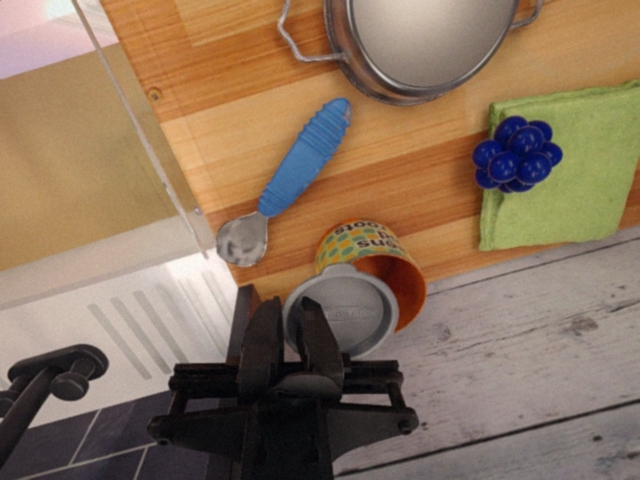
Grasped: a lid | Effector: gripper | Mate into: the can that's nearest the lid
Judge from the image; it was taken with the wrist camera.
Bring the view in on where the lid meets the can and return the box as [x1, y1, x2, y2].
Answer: [180, 200, 450, 470]
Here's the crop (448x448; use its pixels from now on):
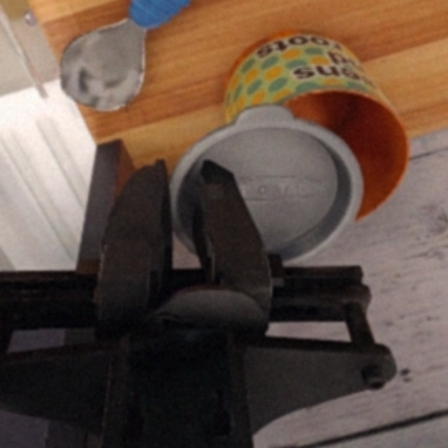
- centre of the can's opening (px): (323, 165)
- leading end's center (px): (262, 189)
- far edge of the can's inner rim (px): (339, 225)
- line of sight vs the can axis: 40°
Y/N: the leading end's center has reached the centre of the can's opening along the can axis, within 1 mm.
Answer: no
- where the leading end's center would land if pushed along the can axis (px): (259, 172)
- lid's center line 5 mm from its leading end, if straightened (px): (264, 198)
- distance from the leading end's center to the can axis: 23 mm
